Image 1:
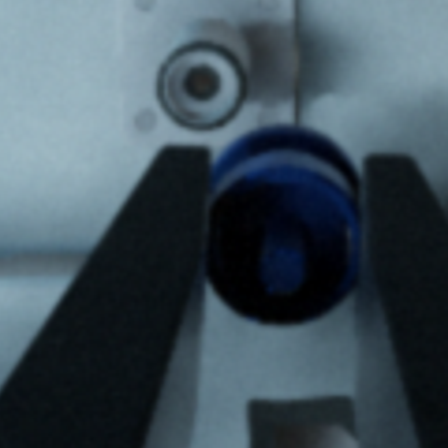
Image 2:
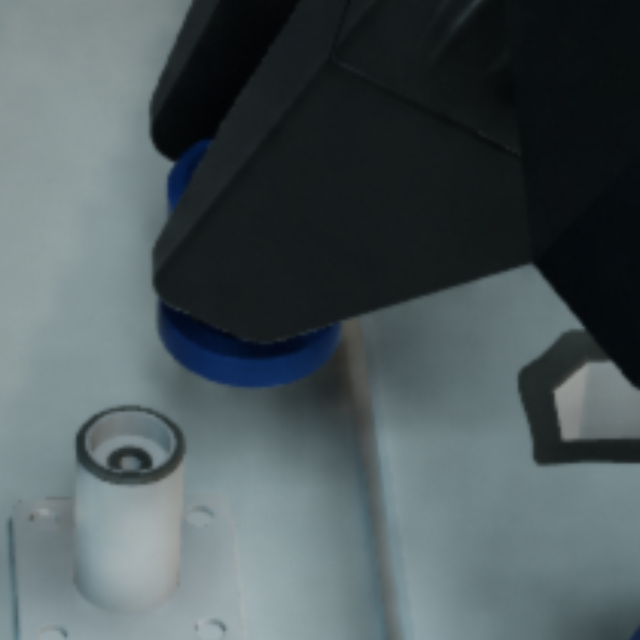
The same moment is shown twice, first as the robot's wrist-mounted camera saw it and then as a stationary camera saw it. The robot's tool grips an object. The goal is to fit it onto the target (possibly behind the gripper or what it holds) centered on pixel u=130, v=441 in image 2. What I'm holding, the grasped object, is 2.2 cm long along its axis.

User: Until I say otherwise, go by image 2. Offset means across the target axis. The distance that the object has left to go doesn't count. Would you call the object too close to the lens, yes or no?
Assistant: No
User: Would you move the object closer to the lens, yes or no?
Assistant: Yes
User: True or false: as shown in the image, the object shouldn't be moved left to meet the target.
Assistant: False
